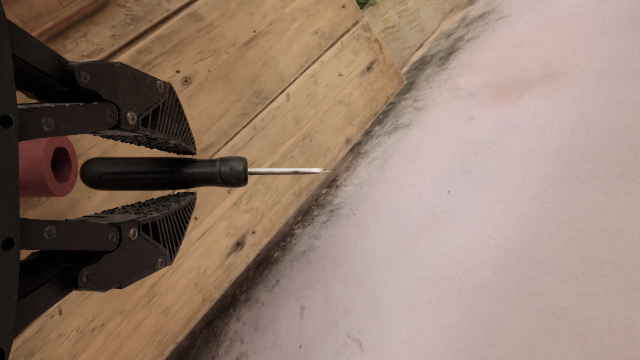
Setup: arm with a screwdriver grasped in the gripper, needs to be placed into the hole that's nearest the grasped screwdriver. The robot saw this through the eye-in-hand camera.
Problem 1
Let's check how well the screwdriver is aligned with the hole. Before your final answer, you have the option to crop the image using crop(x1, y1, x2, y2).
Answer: crop(0, 40, 240, 280)
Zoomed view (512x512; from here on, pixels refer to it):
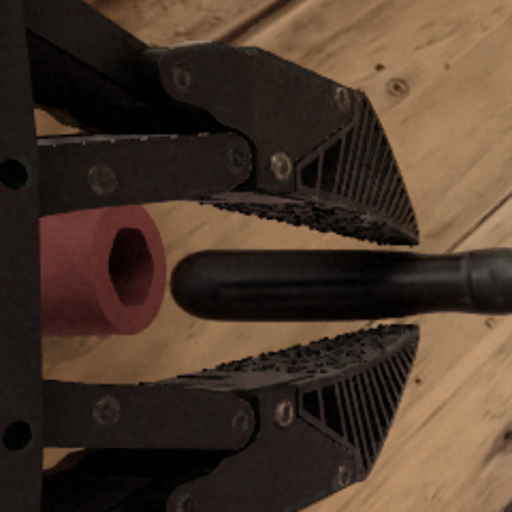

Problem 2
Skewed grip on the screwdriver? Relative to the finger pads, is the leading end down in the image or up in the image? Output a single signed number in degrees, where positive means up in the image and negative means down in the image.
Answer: -1

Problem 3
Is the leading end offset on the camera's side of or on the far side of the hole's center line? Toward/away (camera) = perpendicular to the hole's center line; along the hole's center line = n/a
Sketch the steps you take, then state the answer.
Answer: Leading end at (173, 284), hole at (132, 267)
Gap along the axis ≈ 13.5 mm
Pushed straight in, it lands at (114, 285)
Its miss has a component of 18.3 px towards the camera
Scale that way ≈ 2.18 px/mm
Offset = 18.3 / 2.18 = 8.4 mm
Final answer: Camera's side
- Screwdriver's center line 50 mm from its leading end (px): (378, 283)
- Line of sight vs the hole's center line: 64 deg
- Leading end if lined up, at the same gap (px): (188, 266)
